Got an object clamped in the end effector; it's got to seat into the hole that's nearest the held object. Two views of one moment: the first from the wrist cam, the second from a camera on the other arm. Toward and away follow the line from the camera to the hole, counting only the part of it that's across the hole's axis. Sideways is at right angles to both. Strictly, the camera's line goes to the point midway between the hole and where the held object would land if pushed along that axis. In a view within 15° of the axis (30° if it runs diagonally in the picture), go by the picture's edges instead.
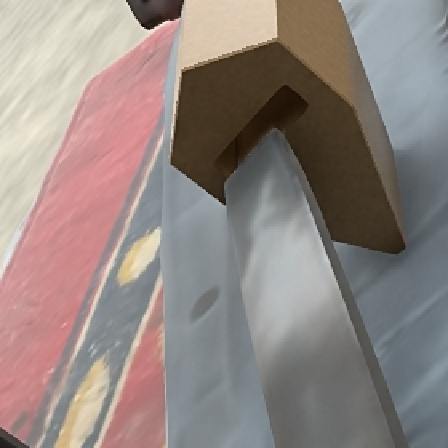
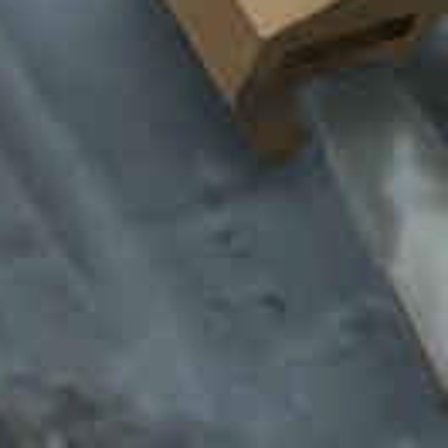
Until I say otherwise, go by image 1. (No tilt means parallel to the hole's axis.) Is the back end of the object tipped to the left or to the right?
right
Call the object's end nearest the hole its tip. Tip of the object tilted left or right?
Left
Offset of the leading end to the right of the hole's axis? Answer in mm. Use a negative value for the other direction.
-1.4
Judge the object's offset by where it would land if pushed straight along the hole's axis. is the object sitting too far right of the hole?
no
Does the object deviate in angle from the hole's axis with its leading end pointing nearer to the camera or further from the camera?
nearer
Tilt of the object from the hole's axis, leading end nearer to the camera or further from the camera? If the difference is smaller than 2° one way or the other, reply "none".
nearer
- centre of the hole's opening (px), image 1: [260, 135]
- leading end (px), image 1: [253, 158]
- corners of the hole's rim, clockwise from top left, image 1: [284, 81], [311, 104], [237, 185], [210, 165]
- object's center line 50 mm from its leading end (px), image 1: [303, 332]
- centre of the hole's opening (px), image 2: [346, 43]
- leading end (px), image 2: [340, 71]
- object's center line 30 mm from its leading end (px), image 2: [441, 257]
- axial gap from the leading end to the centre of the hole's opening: 3.8 mm
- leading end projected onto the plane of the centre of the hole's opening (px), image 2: [326, 51]
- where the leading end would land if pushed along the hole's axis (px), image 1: [252, 148]
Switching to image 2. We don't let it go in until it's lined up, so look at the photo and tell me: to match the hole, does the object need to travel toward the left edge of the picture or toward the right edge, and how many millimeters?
Toward the right edge, 2.8 mm
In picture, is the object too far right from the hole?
No
